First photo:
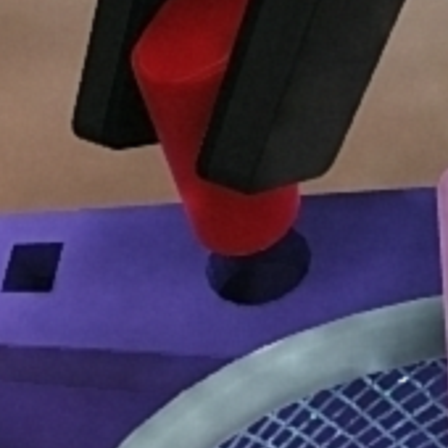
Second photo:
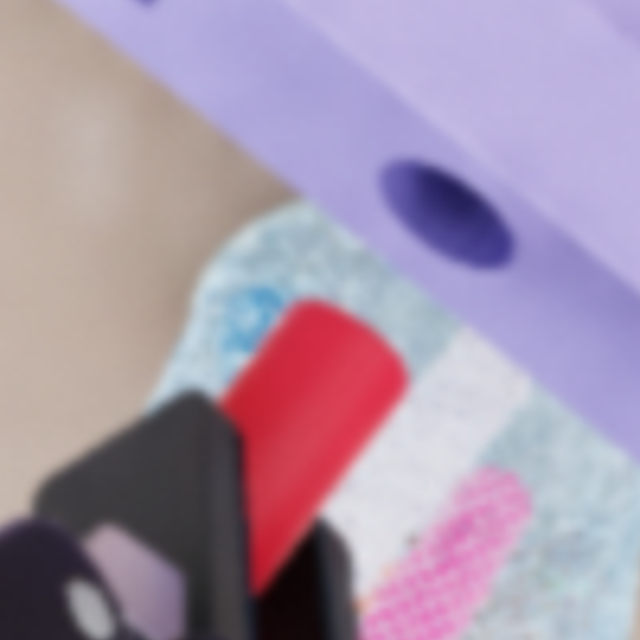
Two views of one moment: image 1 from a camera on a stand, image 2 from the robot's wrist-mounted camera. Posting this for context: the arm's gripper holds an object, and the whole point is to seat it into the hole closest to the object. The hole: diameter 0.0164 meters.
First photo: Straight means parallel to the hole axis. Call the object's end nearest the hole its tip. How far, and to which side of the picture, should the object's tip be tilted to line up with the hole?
2° to the left

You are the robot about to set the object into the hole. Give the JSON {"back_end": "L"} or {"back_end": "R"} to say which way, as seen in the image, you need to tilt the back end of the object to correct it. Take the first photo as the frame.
{"back_end": "R"}

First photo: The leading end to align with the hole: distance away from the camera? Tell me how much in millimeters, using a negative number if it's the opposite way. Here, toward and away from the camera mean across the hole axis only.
1.6

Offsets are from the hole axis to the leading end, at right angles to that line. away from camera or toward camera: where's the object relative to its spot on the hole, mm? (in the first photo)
toward camera, 1.6 mm

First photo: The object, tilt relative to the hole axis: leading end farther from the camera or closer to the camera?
farther

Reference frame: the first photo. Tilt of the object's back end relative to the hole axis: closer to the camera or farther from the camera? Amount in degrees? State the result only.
3° closer
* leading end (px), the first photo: x=245, y=217
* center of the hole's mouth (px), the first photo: x=256, y=263
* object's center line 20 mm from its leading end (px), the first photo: x=225, y=137
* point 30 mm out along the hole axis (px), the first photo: x=237, y=151
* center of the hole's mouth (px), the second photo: x=446, y=216
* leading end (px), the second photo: x=355, y=340
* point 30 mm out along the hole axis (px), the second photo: x=288, y=440
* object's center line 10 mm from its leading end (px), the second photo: x=298, y=415
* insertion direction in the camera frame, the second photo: [0.56, -0.79, 0.24]
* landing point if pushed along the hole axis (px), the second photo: x=439, y=220
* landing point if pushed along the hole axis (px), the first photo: x=254, y=271
